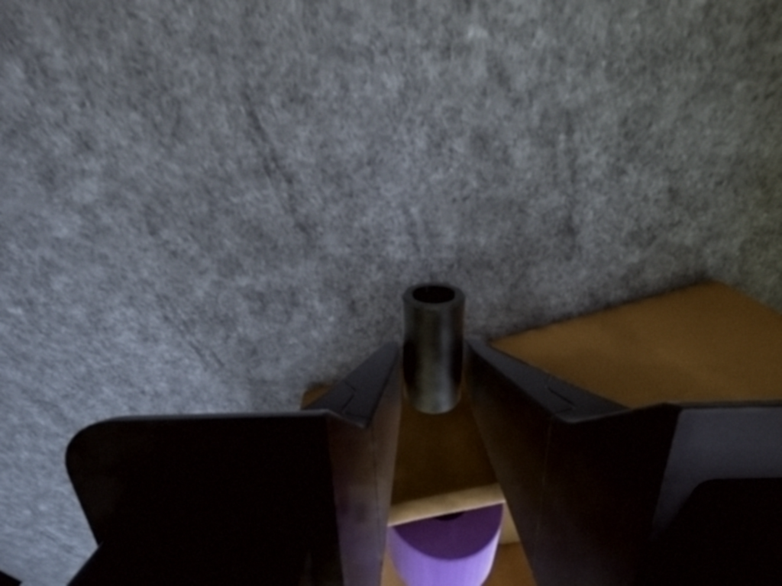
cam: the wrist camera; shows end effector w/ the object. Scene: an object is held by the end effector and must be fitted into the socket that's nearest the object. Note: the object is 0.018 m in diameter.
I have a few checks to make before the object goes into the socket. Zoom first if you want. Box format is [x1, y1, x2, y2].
[260, 210, 630, 580]
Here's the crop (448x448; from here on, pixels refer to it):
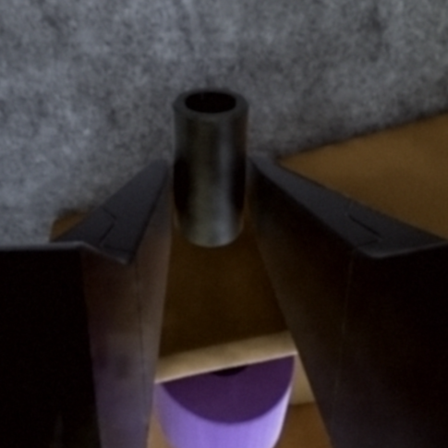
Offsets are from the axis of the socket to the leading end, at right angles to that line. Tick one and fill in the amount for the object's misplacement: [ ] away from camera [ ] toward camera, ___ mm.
Toward camera, 2.1 mm
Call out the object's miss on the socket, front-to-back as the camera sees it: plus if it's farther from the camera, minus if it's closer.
-2.1 mm
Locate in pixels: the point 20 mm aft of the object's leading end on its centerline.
(209, 159)
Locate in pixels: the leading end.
(208, 223)
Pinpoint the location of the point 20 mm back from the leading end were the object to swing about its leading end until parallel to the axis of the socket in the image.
(210, 164)
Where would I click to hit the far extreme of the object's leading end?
(210, 202)
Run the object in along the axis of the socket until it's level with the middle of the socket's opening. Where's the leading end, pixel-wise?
(203, 344)
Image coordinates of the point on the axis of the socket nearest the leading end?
(229, 219)
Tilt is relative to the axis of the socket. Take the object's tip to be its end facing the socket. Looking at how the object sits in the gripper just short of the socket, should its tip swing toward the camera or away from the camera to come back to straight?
Its tip should swing 5.0° away from the camera.
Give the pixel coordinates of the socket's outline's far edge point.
(221, 311)
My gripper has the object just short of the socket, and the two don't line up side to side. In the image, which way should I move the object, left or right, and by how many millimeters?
Right, 5.6 mm
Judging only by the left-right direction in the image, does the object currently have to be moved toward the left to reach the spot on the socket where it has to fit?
No
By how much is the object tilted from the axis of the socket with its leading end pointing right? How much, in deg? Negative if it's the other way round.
1.3
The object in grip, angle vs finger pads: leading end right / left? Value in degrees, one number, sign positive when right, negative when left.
-0.2
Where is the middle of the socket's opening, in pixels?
(220, 341)
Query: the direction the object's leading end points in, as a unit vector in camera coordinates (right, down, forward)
[0.04, 0.91, 0.41]
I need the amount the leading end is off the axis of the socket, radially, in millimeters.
6.0
